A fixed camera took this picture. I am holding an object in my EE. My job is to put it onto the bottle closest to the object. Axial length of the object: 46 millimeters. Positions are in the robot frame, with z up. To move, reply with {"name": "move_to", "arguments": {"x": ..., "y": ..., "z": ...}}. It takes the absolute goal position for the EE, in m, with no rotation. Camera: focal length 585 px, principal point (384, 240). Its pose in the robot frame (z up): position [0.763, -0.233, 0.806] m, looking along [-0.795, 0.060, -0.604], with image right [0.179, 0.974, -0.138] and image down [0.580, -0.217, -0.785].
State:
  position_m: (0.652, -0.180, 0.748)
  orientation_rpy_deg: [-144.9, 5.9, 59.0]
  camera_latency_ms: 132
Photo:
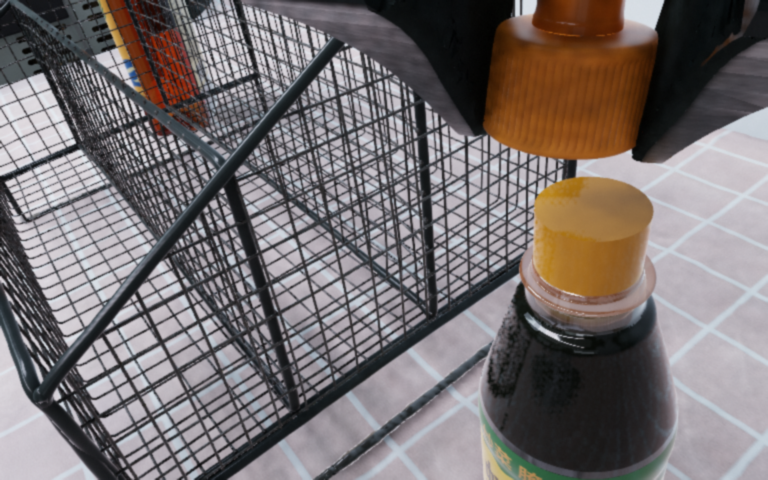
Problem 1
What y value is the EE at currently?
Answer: -0.180 m

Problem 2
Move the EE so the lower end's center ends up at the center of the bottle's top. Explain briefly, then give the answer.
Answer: Now at (0.652, -0.180, 0.748)
Move by (0.002, 0.008, -0.020)
x: 0.652 + 0.002 = 0.654
y: -0.180 + 0.008 = -0.172
z: 0.748 - 0.020 = 0.728
Final answer: {"name": "move_to", "arguments": {"x": 0.654, "y": -0.172, "z": 0.728}}

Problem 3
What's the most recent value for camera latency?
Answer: 132 ms

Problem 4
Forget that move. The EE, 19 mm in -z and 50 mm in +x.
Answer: {"name": "move_to", "arguments": {"x": 0.702, "y": -0.180, "z": 0.729}}
